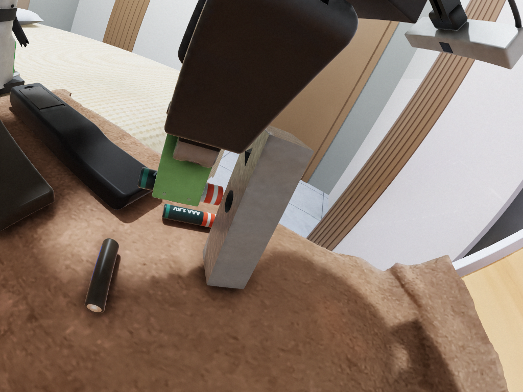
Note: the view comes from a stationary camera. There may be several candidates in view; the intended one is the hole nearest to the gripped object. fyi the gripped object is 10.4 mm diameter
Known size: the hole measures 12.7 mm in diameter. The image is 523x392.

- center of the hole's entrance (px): (228, 201)
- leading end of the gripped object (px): (222, 196)
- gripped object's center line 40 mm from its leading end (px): (148, 179)
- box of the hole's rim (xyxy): [224, 189, 233, 212]
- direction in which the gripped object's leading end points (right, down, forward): [0.89, 0.22, 0.40]
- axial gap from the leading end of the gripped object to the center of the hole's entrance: 4.4 mm
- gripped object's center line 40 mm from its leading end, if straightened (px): (148, 178)
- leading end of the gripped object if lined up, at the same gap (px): (221, 199)
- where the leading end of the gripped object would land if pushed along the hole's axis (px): (230, 198)

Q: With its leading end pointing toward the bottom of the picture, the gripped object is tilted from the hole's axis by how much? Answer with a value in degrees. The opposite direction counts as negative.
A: 0

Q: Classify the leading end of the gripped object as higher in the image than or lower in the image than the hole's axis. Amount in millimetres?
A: higher, 1.6 mm

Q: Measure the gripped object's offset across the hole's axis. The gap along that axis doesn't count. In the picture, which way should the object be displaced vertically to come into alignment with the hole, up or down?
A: Down

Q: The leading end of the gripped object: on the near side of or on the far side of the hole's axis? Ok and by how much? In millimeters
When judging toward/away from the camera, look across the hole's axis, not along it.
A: near side, 1.1 mm
